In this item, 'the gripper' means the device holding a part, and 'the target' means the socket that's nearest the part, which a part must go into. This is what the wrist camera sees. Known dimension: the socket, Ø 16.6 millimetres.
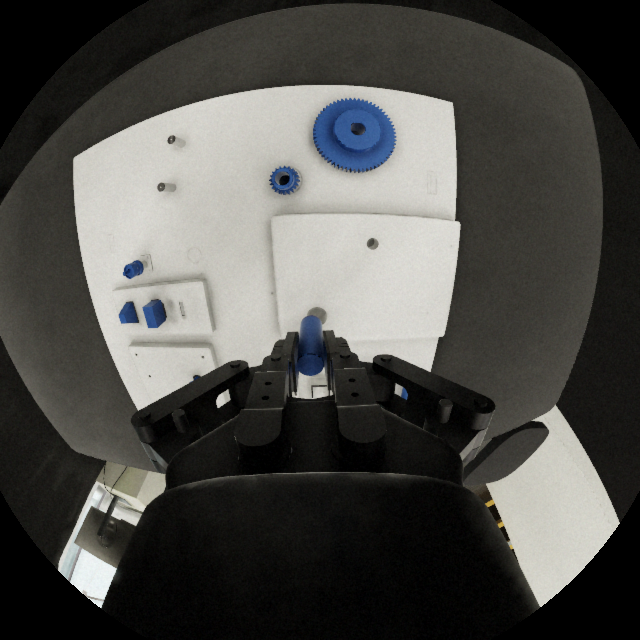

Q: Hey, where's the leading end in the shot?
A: (311, 324)
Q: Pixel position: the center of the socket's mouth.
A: (316, 316)
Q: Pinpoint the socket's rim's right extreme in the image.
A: (327, 316)
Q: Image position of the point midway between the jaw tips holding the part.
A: (311, 349)
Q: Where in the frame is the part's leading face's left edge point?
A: (300, 324)
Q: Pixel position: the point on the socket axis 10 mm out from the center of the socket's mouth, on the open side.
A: (317, 322)
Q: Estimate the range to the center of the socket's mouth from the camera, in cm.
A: 20.4 cm
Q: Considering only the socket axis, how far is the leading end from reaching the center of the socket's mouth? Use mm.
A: 21 mm
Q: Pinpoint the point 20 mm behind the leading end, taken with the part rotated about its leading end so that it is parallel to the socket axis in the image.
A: (310, 338)
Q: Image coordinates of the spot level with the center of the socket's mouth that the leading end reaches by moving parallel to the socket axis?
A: (311, 313)
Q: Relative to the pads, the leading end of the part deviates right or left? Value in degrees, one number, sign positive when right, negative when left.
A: 1
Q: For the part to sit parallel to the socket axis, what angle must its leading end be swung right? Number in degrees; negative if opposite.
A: 0
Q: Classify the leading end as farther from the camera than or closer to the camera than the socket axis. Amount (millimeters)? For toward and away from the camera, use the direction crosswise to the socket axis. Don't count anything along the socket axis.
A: 3 mm closer
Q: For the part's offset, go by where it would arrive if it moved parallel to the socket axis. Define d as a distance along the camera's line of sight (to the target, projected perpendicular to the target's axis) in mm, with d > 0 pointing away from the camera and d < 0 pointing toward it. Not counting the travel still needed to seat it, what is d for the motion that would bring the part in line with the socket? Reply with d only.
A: 3
